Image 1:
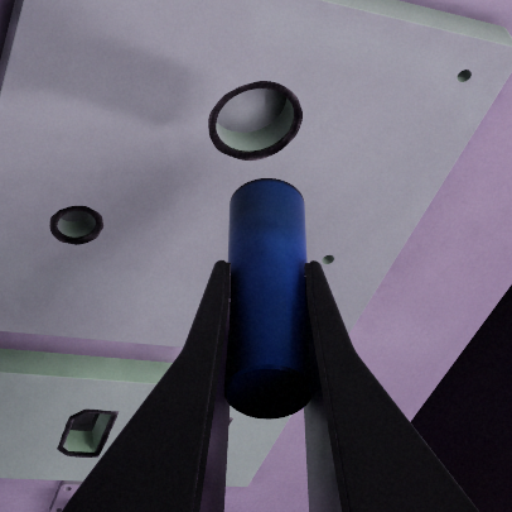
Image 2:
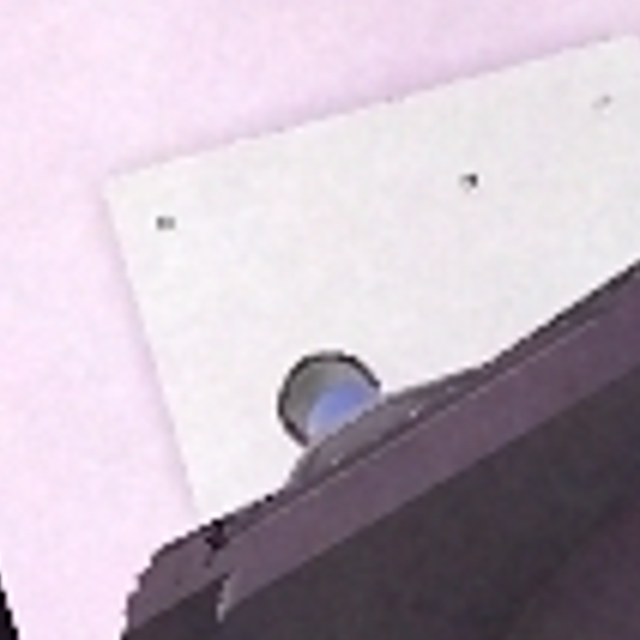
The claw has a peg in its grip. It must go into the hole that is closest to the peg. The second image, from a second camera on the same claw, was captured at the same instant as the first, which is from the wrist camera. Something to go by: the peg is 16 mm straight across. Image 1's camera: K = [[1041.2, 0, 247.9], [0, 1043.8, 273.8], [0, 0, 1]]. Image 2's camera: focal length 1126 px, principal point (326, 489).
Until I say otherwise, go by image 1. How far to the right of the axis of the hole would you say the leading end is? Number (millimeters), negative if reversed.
-3.3

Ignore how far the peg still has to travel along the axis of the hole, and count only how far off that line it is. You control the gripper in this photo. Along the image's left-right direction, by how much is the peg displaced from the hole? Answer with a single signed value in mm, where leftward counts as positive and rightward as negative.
+3.3 mm

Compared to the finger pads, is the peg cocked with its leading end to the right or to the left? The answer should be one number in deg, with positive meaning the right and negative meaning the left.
0

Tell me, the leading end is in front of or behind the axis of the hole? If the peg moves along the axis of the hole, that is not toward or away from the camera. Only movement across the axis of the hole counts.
behind

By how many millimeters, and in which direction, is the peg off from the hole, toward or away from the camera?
2.3 mm away from the camera
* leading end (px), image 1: (267, 204)
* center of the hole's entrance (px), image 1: (255, 121)
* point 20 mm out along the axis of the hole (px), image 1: (274, 178)
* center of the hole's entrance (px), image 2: (329, 404)
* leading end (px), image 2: (351, 422)
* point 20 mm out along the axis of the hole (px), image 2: (329, 417)
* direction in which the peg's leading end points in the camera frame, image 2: [-0.13, -0.36, 0.93]
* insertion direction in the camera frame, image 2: [0.00, -0.20, 0.98]
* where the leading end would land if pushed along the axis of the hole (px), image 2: (348, 406)
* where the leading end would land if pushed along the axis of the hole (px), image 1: (244, 133)

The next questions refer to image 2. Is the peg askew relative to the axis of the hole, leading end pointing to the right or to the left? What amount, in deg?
7 deg left
